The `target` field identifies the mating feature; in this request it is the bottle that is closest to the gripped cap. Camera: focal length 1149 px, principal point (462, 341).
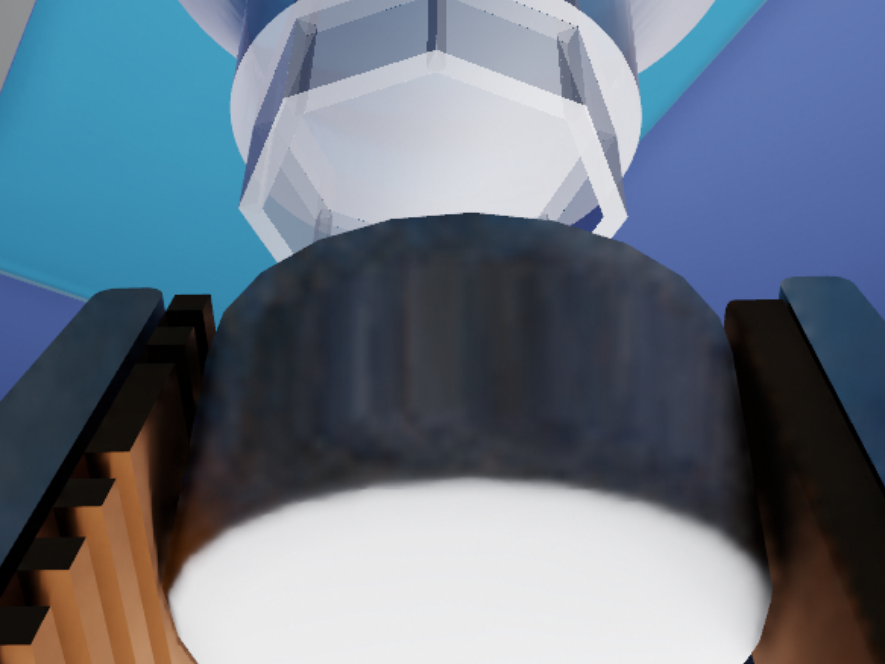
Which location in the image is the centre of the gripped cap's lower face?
(470, 384)
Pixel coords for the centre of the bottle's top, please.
(434, 214)
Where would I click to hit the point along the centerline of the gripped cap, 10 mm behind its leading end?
(468, 537)
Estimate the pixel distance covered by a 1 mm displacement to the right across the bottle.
15.7
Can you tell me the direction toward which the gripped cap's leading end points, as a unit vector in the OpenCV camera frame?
[0.01, -0.78, 0.63]
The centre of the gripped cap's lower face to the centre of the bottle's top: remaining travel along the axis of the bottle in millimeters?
12.4 mm
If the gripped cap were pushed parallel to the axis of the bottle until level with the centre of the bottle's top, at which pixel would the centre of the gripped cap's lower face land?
(470, 232)
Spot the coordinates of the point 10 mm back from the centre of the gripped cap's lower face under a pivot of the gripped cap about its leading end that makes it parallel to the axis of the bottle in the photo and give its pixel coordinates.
(470, 536)
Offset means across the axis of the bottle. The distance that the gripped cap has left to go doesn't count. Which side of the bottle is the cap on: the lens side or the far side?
the far side
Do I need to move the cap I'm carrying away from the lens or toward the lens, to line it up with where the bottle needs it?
I need to move it toward the lens.
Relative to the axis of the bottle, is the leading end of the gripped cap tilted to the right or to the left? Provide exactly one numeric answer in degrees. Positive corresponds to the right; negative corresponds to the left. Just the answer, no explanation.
0
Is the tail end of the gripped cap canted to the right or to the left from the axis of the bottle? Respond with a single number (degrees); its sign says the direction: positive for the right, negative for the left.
0
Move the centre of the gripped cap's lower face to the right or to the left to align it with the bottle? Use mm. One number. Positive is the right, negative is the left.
-2.3
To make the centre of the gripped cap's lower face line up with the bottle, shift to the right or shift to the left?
left
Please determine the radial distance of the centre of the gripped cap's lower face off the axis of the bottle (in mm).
2.8
